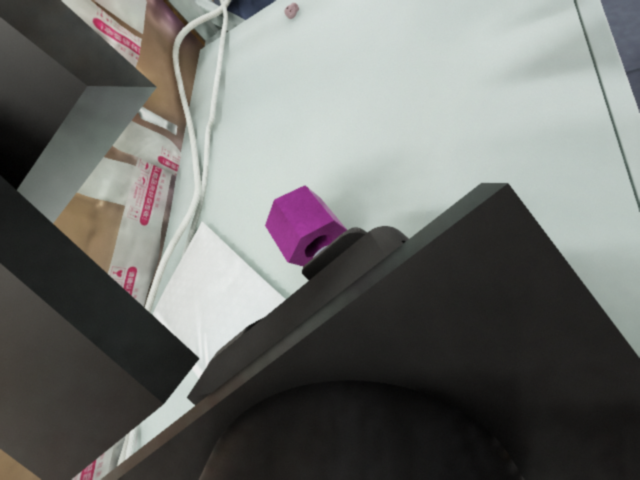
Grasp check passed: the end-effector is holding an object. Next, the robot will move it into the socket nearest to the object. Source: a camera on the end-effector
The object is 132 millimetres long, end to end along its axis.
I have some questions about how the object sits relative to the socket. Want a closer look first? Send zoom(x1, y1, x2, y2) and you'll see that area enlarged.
zoom(270, 170, 370, 270)
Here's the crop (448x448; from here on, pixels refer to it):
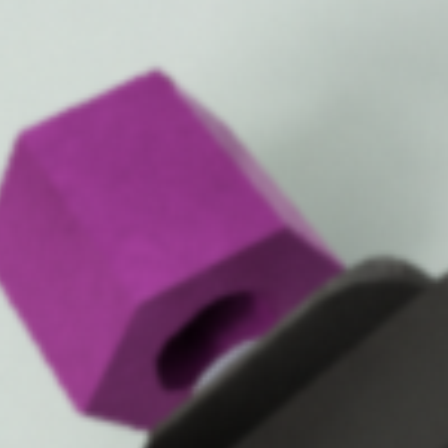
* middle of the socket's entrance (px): [218, 340]
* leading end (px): [231, 361]
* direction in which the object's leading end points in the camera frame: [-0.55, -0.76, 0.36]
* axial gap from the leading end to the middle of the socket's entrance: 3.7 mm
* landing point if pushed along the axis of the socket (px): [217, 342]
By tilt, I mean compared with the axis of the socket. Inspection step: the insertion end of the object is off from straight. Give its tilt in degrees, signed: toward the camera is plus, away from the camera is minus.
6.7°
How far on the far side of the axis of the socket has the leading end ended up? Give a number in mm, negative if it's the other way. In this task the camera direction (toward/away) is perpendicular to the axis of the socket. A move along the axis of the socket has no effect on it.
0.2
